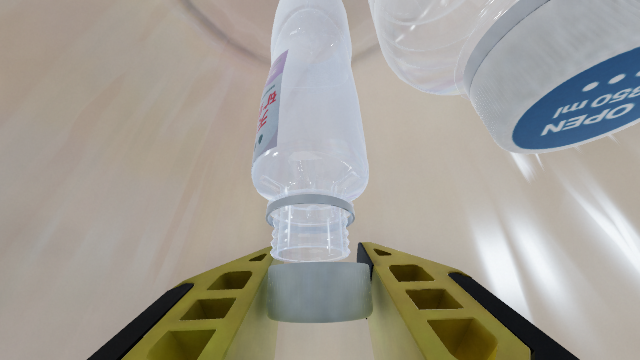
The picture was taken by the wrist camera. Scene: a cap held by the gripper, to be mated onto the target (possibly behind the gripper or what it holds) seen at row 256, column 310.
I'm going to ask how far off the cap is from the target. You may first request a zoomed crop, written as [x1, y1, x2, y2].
[230, 170, 410, 350]
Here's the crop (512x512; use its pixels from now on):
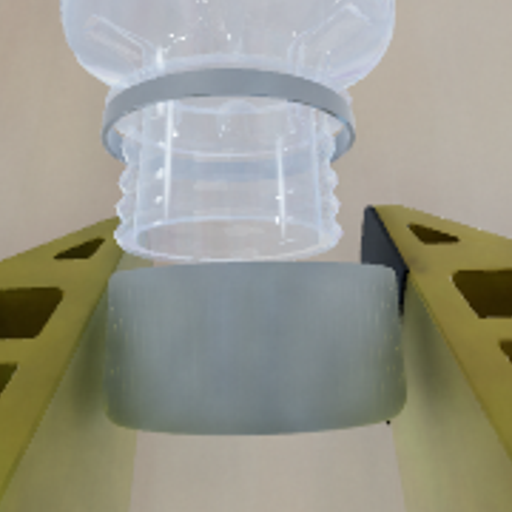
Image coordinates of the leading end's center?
[252, 275]
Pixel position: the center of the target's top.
[228, 245]
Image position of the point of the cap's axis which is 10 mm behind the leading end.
[254, 367]
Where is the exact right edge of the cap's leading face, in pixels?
[391, 272]
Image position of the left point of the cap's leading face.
[112, 278]
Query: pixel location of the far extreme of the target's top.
[230, 265]
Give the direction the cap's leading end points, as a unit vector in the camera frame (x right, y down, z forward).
[-0.02, -0.89, 0.45]
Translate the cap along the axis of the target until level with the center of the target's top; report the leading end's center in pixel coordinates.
[252, 246]
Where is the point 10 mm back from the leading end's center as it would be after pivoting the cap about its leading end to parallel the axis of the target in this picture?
[254, 367]
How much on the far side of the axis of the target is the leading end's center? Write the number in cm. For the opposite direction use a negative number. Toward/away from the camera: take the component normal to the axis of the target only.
0.1
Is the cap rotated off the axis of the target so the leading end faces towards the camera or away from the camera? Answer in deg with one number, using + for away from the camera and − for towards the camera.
-4
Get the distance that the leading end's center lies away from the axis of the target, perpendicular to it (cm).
0.3 cm
